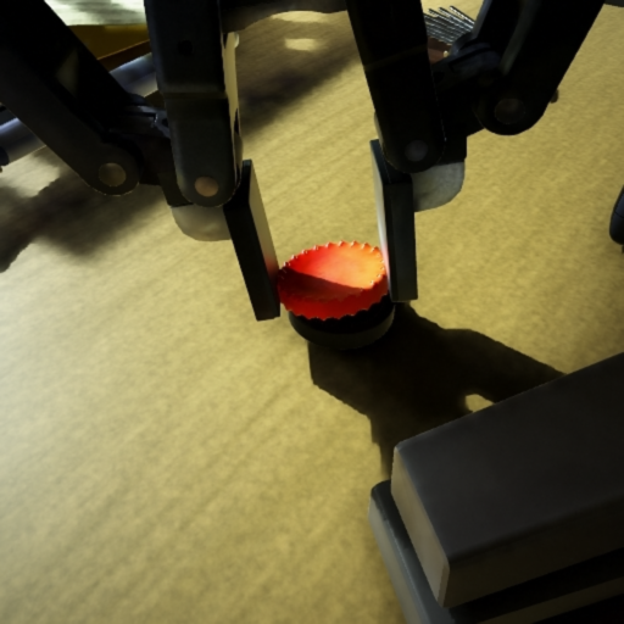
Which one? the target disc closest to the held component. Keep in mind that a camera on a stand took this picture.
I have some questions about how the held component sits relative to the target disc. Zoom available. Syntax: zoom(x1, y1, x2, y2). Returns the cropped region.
zoom(210, 160, 420, 370)
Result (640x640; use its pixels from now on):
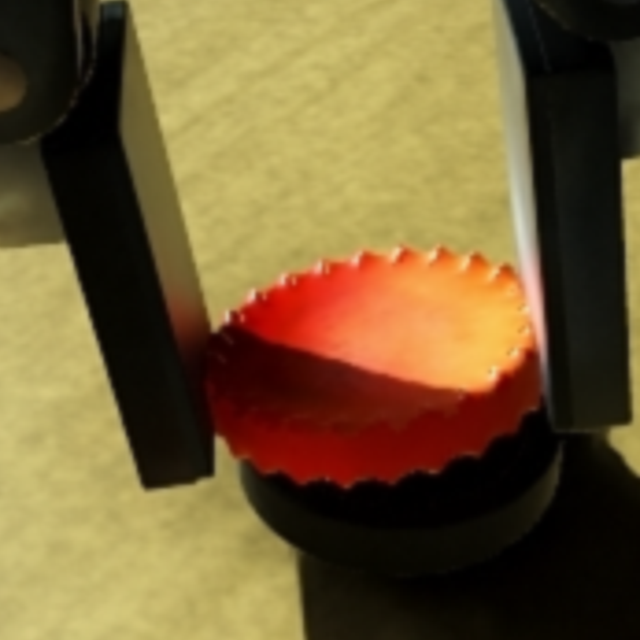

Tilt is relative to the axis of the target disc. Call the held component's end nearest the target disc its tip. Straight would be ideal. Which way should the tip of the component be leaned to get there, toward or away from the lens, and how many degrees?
Away from the lens, 10°

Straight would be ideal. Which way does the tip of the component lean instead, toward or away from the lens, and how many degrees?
Toward the lens, 10°

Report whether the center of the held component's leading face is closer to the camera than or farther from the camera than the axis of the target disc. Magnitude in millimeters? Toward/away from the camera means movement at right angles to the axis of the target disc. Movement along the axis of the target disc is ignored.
Closer, 4.0 mm

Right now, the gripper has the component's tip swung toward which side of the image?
Right

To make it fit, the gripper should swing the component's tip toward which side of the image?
Left

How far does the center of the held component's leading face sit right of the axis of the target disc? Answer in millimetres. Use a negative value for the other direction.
-1.7

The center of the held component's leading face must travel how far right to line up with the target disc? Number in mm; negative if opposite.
+1.7
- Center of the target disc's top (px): (398, 407)
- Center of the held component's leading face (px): (380, 388)
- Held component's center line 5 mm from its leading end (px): (372, 342)
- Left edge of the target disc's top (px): (232, 403)
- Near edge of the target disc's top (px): (396, 530)
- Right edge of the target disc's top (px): (566, 411)
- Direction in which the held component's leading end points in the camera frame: [0.17, 0.81, 0.56]
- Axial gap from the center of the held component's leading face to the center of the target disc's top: 6.2 mm
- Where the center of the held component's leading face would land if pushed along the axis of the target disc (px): (379, 436)
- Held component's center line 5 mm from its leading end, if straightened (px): (381, 348)
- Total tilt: 14°
